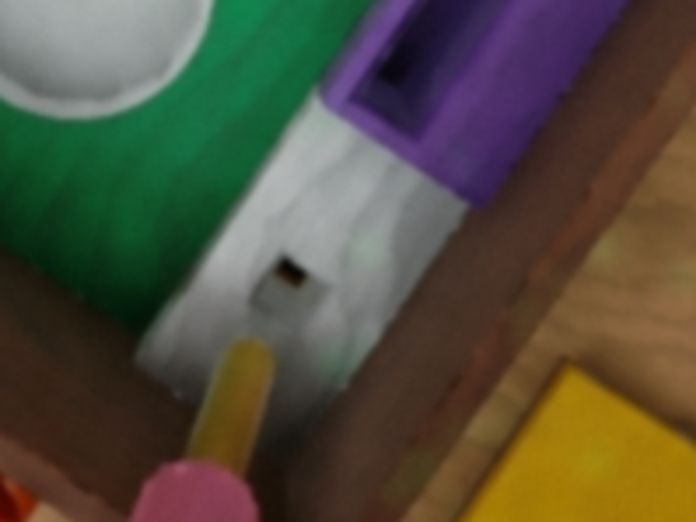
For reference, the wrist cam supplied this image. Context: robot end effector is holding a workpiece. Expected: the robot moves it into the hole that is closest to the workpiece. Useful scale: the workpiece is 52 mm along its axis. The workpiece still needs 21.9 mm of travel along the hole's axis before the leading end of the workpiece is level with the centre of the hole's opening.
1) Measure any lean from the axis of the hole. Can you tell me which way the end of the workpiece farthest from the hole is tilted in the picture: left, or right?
Left
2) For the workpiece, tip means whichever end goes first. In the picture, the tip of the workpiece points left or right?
right
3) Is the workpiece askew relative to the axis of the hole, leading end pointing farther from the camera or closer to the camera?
Closer
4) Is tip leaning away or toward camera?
toward
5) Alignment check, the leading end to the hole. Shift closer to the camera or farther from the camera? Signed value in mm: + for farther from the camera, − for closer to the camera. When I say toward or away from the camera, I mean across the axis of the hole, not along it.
1
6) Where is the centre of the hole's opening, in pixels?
(291, 294)
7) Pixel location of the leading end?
(252, 349)
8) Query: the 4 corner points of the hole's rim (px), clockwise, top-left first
(283, 251), (334, 286), (299, 336), (248, 302)
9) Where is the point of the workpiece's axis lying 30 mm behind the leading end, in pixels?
(198, 515)
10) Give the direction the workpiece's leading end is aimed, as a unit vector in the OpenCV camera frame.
[0.16, -0.24, 0.96]
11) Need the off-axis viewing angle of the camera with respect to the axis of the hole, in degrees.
18.4°
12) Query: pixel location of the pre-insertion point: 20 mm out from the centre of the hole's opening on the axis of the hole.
(290, 349)
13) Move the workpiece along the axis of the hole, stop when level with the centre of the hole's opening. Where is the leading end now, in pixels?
(257, 288)
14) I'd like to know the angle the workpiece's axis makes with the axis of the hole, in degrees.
13.0°
